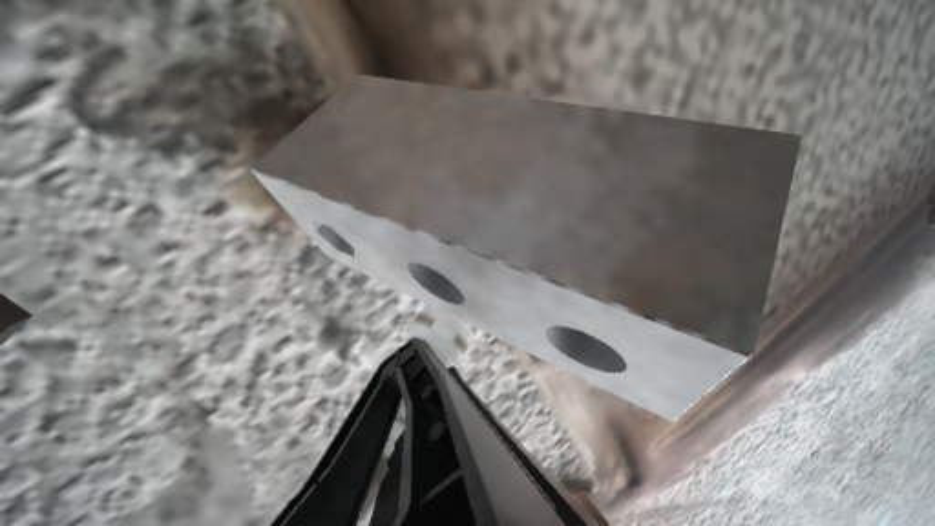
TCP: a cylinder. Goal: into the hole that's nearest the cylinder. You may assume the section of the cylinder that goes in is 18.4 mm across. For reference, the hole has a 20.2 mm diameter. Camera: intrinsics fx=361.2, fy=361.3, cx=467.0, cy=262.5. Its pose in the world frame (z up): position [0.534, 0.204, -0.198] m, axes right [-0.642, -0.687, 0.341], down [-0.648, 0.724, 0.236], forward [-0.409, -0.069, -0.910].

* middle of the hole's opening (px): (435, 284)
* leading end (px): (450, 318)
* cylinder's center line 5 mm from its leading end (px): (441, 332)
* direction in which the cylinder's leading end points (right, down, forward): [0.50, -0.77, 0.39]
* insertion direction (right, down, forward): [0.51, -0.76, 0.40]
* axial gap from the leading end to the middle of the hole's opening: 6 mm
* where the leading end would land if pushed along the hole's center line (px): (459, 303)
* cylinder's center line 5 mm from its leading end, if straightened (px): (441, 332)
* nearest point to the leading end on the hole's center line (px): (425, 299)

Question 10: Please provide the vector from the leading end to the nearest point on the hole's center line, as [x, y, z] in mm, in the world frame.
[9.3, 0.8, -2.0]

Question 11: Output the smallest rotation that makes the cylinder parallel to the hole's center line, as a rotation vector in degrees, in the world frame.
[0, 0, -1]

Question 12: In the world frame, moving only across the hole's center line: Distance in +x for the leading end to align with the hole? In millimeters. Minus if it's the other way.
9

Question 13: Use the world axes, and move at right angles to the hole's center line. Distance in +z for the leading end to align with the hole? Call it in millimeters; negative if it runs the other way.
-2

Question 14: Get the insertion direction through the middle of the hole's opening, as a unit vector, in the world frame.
[0.00, -0.93, -0.37]

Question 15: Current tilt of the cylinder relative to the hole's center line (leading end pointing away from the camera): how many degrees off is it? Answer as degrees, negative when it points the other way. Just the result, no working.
-1
